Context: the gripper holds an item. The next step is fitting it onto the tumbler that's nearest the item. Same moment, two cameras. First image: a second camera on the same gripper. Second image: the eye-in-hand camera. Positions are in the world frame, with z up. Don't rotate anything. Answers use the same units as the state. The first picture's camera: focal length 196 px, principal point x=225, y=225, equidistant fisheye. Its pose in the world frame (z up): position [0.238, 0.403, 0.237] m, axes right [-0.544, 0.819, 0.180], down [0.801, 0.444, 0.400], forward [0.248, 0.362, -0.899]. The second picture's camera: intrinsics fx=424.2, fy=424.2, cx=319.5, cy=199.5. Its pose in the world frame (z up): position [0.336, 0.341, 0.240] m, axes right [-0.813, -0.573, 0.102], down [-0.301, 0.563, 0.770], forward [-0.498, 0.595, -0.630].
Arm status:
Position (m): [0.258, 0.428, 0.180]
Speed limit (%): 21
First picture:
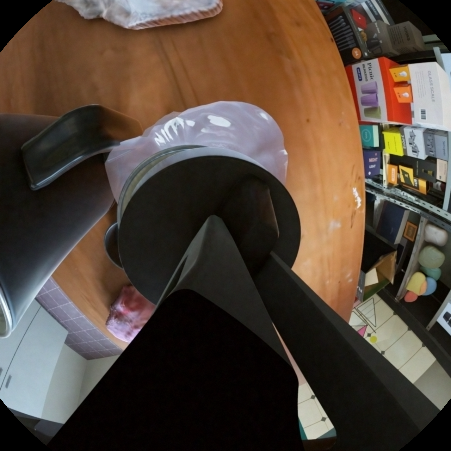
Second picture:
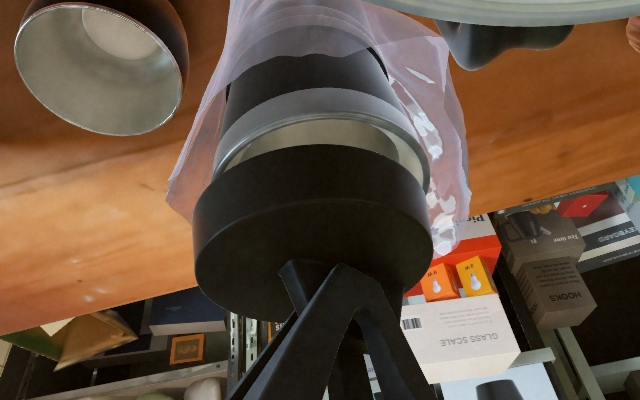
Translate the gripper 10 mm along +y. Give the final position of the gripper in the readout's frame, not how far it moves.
[0.258, 0.438, 0.180]
